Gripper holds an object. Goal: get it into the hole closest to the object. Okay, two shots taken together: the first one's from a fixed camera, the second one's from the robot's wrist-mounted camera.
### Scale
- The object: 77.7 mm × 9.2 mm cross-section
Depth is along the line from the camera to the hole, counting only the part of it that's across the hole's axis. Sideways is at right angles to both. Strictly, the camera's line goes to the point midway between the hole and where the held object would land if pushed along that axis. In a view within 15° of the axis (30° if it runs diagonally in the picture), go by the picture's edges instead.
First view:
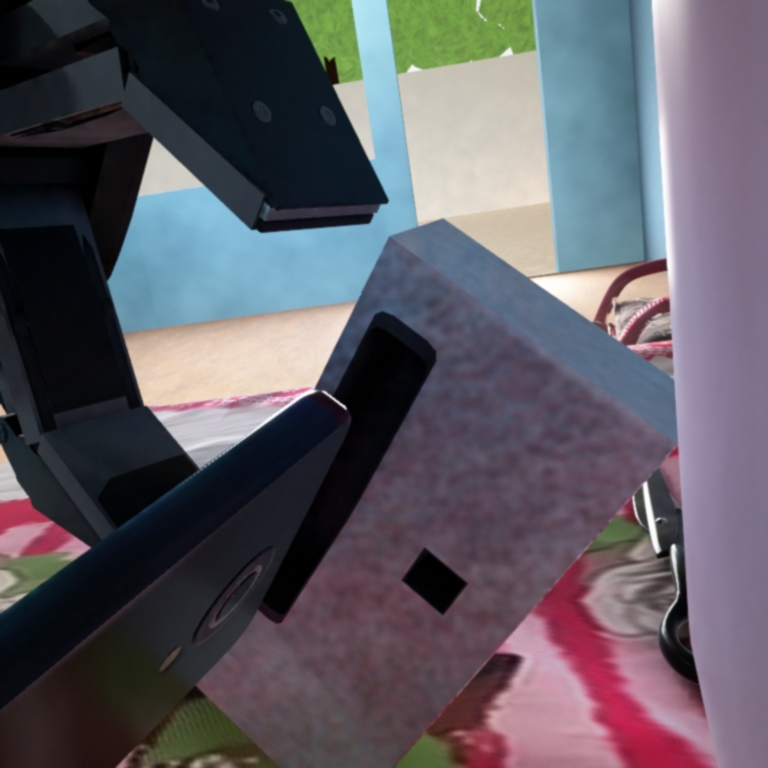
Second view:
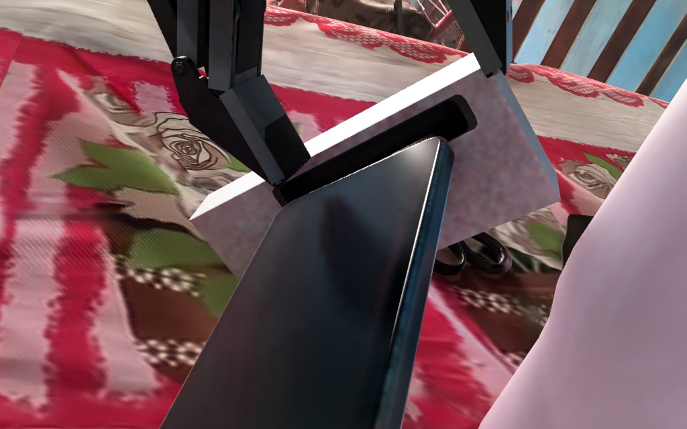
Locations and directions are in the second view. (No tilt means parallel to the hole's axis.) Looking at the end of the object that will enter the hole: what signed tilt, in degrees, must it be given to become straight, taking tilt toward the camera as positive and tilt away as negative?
-5°
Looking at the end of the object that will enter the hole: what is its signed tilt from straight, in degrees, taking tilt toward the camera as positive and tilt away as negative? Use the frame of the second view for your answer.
5°
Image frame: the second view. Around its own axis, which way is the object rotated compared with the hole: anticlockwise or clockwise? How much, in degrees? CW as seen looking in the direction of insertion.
0°
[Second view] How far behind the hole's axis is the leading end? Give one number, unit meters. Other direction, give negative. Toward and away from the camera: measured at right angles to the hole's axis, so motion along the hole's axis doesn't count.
-0.0003
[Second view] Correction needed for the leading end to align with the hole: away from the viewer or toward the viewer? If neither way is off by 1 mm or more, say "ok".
ok
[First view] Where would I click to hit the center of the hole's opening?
(324, 489)
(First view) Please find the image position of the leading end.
(284, 518)
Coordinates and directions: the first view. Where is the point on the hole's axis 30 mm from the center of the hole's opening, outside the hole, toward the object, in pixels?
(235, 557)
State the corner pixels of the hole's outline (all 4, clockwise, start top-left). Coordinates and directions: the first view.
(374, 321), (435, 367), (284, 621), (240, 581)
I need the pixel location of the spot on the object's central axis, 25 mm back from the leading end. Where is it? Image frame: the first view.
(201, 592)
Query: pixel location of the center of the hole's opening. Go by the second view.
(368, 161)
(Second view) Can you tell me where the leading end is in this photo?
(362, 177)
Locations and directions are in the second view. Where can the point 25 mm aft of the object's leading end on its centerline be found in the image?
(347, 216)
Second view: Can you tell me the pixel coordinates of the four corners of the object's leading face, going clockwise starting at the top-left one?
(287, 201), (436, 132), (448, 151), (299, 216)
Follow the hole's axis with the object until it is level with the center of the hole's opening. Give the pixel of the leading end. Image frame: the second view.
(369, 160)
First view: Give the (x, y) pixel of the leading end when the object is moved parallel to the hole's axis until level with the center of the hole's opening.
(324, 488)
